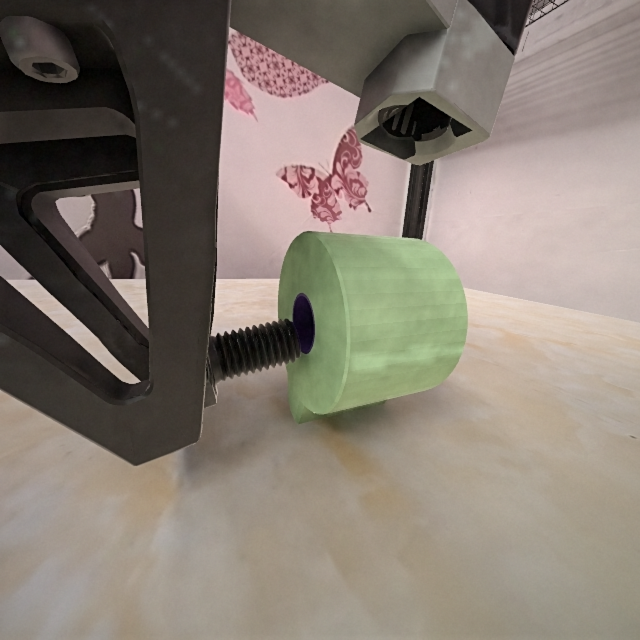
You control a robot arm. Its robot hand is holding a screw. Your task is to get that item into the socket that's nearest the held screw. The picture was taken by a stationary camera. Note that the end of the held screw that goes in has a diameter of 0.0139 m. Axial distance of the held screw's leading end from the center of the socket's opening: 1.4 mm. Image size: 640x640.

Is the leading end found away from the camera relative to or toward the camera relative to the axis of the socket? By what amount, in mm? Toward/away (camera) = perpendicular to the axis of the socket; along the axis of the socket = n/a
4.7 mm away

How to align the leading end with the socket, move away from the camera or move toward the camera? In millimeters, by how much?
4.7 mm toward
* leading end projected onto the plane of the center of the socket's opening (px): (298, 338)
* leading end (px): (294, 338)

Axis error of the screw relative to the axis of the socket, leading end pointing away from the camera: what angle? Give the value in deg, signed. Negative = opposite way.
-4

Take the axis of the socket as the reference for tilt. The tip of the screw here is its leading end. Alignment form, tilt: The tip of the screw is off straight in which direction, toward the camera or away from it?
The tip is off straight by 4° toward the camera.
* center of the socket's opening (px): (302, 323)
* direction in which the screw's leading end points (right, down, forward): [0.91, -0.20, 0.36]

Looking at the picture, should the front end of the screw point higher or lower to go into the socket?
lower

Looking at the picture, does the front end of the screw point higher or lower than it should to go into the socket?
higher
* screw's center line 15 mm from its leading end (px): (245, 350)
